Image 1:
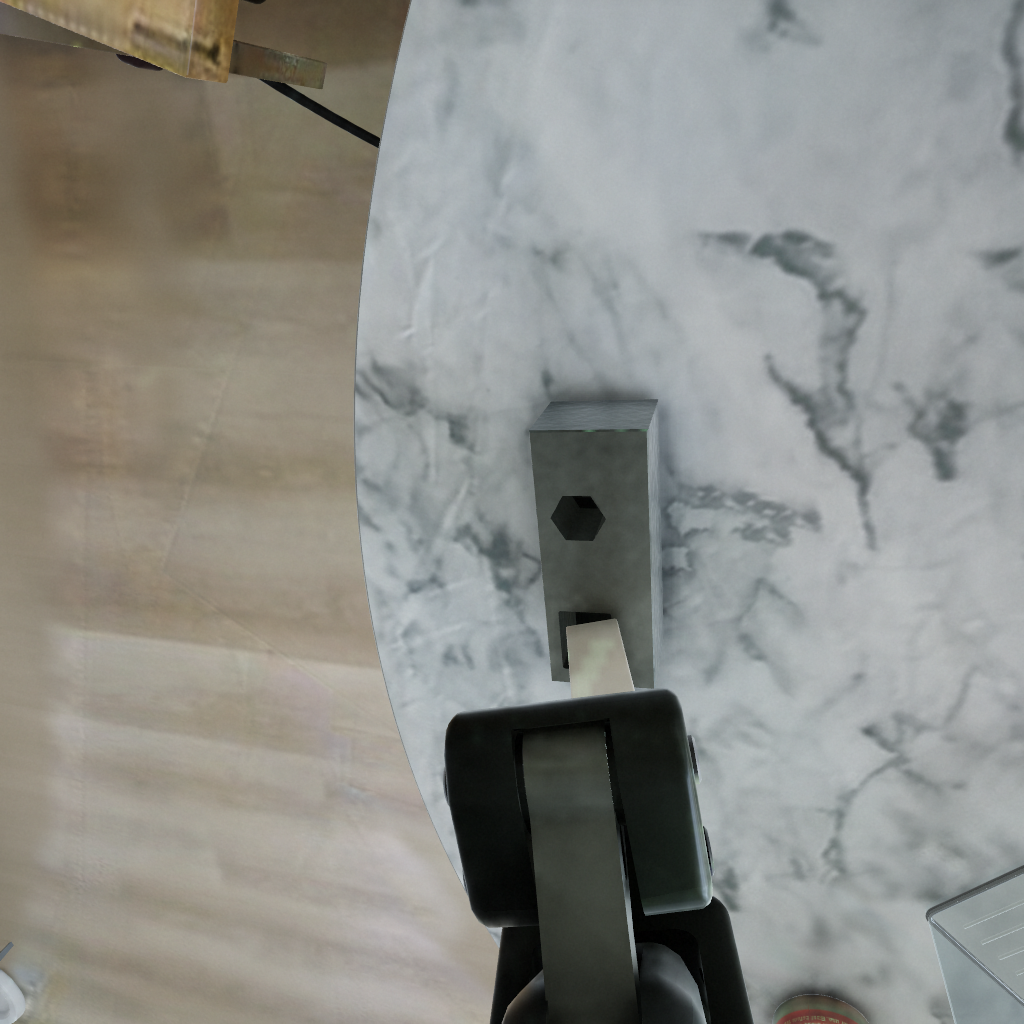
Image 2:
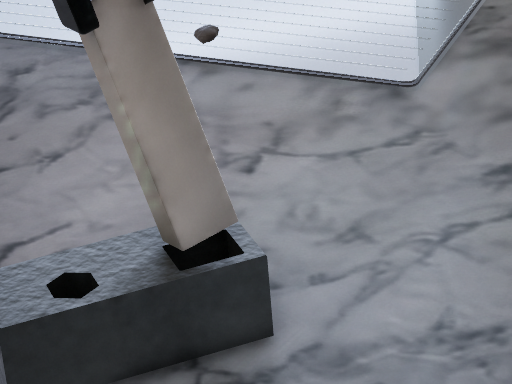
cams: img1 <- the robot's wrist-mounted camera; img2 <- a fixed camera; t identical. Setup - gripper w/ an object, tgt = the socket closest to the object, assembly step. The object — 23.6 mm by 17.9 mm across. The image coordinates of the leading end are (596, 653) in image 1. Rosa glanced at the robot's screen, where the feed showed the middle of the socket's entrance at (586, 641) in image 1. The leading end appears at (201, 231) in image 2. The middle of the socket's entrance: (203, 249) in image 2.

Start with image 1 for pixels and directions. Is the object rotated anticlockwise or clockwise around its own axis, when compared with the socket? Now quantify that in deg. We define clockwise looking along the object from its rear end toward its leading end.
anticlockwise, 7 degrees
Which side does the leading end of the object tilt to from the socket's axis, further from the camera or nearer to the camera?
further
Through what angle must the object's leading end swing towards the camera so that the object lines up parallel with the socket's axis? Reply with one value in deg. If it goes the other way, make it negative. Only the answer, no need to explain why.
15
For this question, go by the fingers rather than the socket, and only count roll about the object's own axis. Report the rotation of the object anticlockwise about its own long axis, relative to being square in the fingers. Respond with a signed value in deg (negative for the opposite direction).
1
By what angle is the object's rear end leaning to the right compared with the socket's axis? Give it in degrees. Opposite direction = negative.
9
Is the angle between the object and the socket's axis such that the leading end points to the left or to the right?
left
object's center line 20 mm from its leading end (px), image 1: (600, 676)
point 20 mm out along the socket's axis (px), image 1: (576, 674)
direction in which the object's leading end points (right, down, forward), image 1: [0.04, -0.21, 0.98]
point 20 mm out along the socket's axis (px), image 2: (198, 200)
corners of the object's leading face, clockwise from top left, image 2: (162, 241), (218, 211), (239, 221), (182, 252)
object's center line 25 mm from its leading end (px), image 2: (176, 169)
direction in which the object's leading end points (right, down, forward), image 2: [0.34, 0.88, 0.35]
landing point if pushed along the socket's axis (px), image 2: (202, 243)
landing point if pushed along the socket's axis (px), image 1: (598, 645)
